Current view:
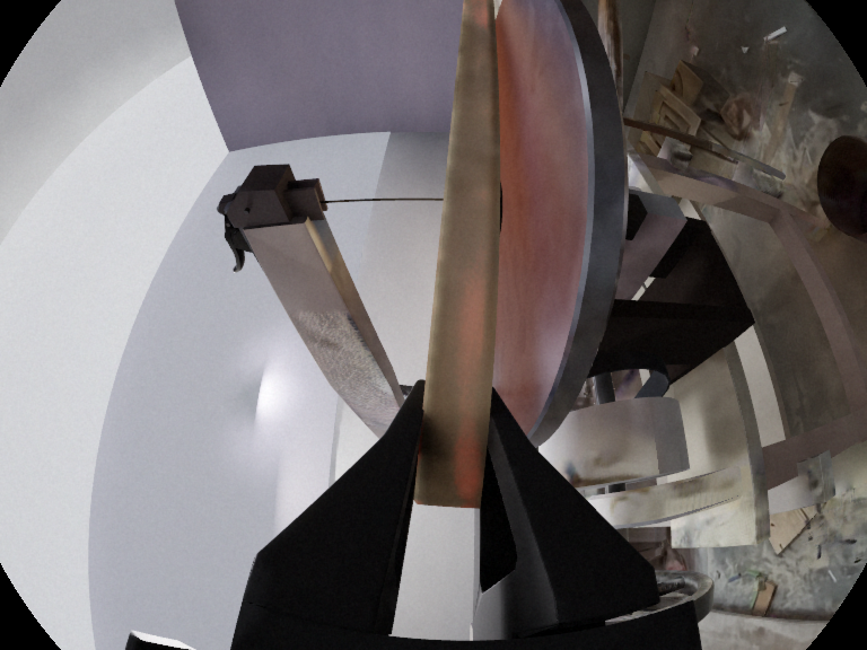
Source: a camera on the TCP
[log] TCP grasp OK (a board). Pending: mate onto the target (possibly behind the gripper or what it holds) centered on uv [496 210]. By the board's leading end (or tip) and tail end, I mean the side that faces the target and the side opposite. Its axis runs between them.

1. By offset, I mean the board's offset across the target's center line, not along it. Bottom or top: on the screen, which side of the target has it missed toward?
bottom
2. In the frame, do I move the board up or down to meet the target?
up
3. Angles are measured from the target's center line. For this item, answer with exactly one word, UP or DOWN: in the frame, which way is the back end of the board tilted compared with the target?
UP
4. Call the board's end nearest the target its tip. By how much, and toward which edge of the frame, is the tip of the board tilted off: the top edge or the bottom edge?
4° toward the bottom edge
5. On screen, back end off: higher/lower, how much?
Higher, 4°
